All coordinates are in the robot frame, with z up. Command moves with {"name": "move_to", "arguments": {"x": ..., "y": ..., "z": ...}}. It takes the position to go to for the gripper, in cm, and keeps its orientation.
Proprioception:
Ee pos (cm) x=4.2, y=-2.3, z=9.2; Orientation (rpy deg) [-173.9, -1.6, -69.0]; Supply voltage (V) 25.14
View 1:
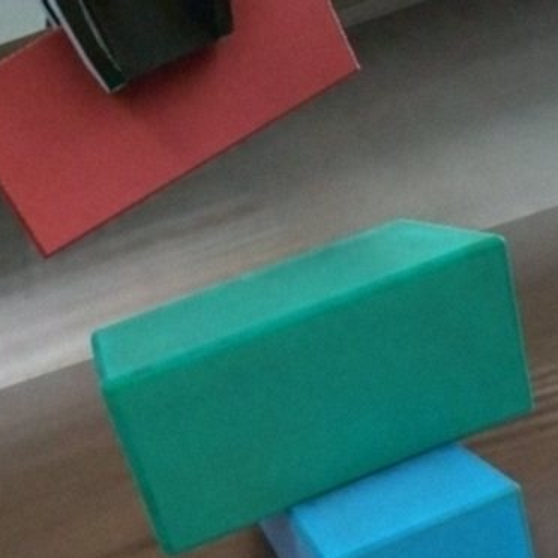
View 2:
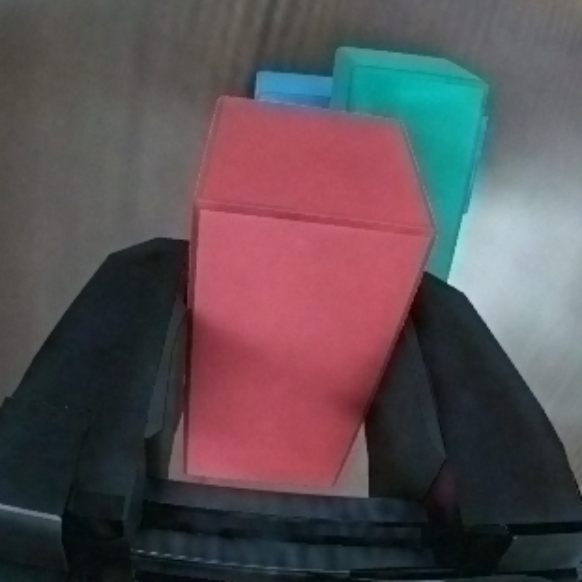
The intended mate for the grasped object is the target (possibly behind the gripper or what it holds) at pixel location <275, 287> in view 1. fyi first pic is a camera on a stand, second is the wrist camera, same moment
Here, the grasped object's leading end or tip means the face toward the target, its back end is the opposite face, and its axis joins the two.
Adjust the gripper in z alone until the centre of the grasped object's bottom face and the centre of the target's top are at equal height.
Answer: {"name": "move_to", "arguments": {"x": 4.2, "y": -2.3, "z": 7.2}}
